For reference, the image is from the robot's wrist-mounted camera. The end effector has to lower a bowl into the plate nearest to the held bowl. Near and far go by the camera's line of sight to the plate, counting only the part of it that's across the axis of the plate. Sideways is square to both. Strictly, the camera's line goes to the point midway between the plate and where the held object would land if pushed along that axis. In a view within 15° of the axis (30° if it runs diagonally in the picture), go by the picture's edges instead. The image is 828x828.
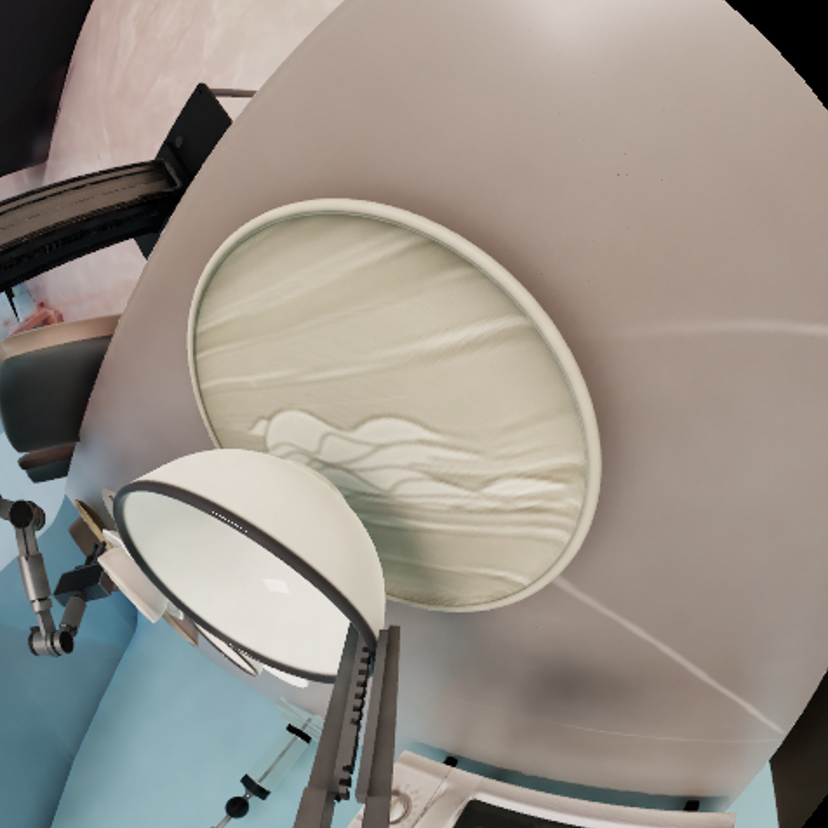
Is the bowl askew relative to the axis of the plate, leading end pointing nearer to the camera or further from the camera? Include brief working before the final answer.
If it were straight, the bowl would be seen about 61° from end-on
It's seen about 54° from end-on
Its tail end leans 61 - 54 = 7° nearer to the camera, so its leading end points further from the camera
Final answer: Further

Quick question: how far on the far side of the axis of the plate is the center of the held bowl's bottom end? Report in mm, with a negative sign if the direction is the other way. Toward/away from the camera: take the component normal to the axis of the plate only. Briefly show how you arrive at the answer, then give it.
Leading end at x=301, y=501, plate at x=343, y=456
Gap along the axis ≈ 15.7 mm
Pushed straight in, it lands at x=322, y=481
Its miss has a component of 32.0 px further from the camera
Scale that way ≈ 1.31 px/mm
Offset = 32.0 / 1.31 = 24.4 mm
Final answer: 24.4

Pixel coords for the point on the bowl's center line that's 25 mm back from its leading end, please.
x=274, y=541

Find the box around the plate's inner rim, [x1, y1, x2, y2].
[190, 212, 589, 609]

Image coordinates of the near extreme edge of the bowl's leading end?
x=326, y=475

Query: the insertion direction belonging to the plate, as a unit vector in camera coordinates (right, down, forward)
[0.54, -0.55, 0.64]

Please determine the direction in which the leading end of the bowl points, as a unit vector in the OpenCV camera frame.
[0.38, -0.59, 0.72]

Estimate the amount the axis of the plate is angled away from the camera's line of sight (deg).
52°

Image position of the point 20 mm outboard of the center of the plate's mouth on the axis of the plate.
x=314, y=485

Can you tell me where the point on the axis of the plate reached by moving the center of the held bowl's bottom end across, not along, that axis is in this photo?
x=321, y=478

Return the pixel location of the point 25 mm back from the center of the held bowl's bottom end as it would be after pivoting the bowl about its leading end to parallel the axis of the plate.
x=265, y=538
